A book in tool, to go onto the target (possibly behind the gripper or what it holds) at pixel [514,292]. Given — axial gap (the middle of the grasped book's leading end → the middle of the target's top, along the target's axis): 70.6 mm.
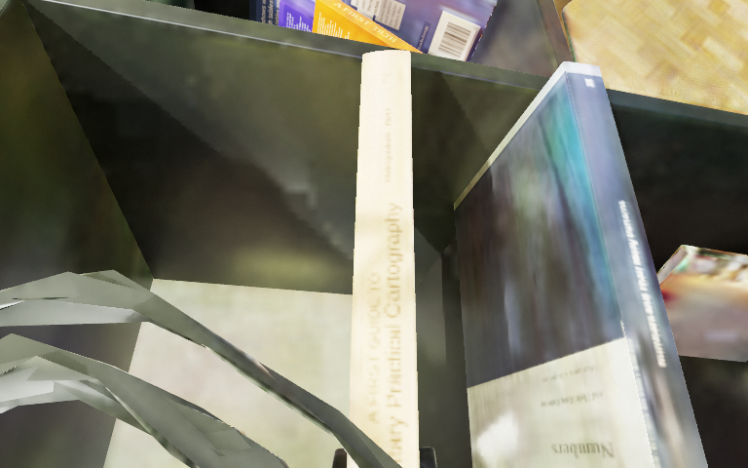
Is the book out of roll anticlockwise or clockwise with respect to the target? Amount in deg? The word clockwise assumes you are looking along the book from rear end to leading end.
Clockwise, 1.3 degrees
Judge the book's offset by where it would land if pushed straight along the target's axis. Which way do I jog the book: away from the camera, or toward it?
away
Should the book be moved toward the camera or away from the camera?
away from the camera
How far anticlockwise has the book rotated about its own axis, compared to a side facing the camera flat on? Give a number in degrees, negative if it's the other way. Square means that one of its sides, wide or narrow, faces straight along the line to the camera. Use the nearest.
15.8
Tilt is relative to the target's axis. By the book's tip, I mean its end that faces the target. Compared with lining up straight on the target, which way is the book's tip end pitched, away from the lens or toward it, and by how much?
Toward the lens, 16.2°
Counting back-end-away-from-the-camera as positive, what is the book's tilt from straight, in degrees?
16.2 degrees
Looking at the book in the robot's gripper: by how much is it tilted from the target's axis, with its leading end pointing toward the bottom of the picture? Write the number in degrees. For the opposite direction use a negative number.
-4.9
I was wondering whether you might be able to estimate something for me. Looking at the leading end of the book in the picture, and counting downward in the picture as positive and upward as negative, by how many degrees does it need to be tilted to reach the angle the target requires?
+4.9°
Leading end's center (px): (414, 303)
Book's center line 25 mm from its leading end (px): (373, 303)
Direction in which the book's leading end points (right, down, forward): [1.00, -0.01, -0.08]
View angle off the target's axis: 61.1 degrees
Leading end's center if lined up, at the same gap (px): (412, 283)
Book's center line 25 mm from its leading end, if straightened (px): (374, 300)
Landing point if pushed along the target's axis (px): (520, 311)
